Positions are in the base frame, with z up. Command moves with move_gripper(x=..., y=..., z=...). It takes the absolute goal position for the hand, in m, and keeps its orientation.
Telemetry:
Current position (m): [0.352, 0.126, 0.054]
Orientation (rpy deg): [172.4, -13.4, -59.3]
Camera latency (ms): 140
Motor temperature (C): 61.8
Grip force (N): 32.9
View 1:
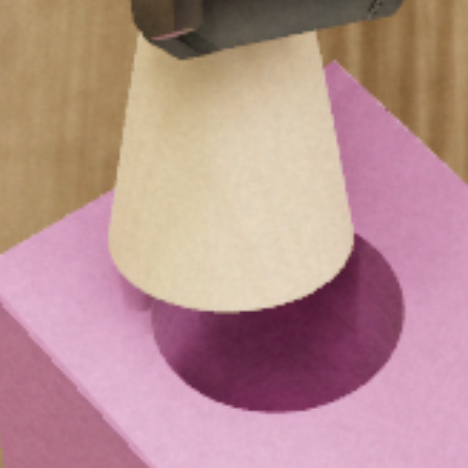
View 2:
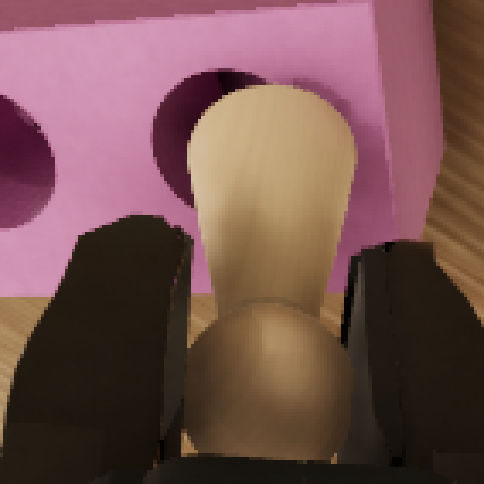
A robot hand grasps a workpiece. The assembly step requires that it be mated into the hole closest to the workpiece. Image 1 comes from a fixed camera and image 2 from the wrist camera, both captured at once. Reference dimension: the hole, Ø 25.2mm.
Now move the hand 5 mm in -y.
move_gripper(x=0.352, y=0.121, z=0.054)
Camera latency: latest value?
140 ms
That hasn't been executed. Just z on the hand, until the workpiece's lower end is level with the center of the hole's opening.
move_gripper(x=0.352, y=0.126, z=0.050)
